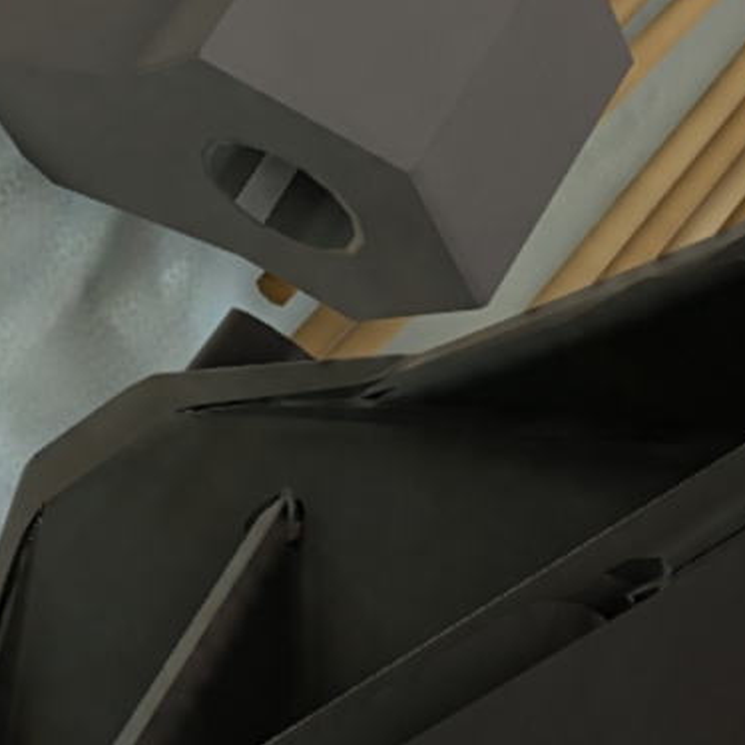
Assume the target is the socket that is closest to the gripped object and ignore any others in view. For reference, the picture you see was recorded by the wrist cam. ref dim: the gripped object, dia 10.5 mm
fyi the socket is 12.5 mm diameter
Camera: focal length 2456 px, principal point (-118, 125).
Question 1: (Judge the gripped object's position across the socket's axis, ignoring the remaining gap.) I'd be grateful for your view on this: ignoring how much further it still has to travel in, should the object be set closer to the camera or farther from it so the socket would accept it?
farther
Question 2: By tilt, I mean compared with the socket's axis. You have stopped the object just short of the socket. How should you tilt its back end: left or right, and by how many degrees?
Right, 4.6°
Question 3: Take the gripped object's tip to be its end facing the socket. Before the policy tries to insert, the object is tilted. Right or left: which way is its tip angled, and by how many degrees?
Right, 4.6 degrees
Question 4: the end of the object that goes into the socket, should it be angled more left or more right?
left
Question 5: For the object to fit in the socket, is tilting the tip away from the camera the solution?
Yes
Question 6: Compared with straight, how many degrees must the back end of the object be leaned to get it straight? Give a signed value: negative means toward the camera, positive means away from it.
-12.2°
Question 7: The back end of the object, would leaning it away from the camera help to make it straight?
No
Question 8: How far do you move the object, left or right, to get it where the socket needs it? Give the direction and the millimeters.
6.6 mm left
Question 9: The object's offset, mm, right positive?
6.6 mm
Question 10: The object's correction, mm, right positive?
-6.6 mm
